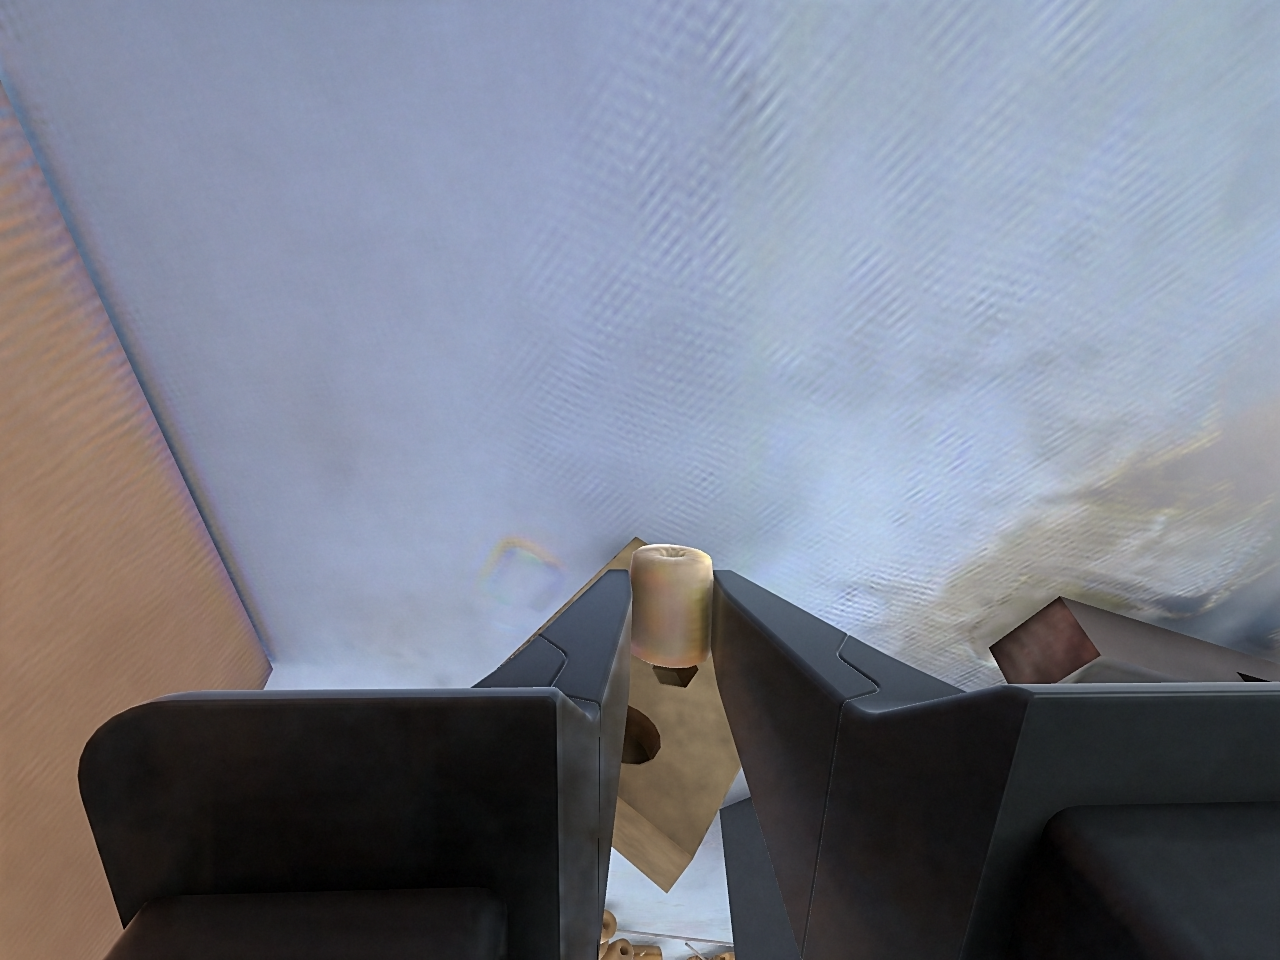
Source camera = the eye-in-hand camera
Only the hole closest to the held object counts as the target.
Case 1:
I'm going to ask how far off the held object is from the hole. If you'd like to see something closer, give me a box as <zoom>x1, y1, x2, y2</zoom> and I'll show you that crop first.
<zoom>470, 510, 850, 890</zoom>
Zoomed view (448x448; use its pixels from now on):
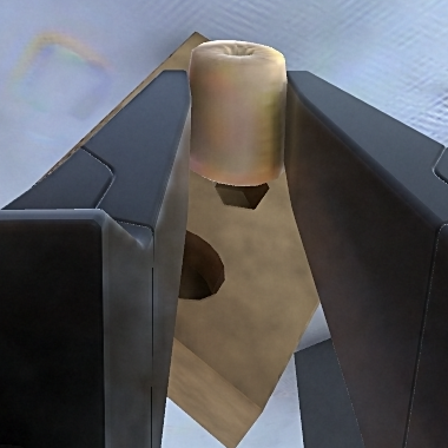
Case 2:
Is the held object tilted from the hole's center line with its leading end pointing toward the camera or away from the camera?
Toward
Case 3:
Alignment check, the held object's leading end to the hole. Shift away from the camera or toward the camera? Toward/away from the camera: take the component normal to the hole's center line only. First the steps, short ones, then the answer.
Leading end at [232, 165], hole at [181, 262]
Gap along the axis ≈ 33.1 mm
Pushed straight in, it lands at [194, 262]
Its miss has a component of 4.8 px away from the camera
Scale that way ≈ 4.99 px/mm
Offset = 4.8 / 4.99 = 1.0 mm
Answer: Toward
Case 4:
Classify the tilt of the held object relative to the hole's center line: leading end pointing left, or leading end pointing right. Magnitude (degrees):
16° right
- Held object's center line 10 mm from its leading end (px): [235, 108]
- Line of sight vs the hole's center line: 28°
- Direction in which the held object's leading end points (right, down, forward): [-0.03, 0.97, 0.26]
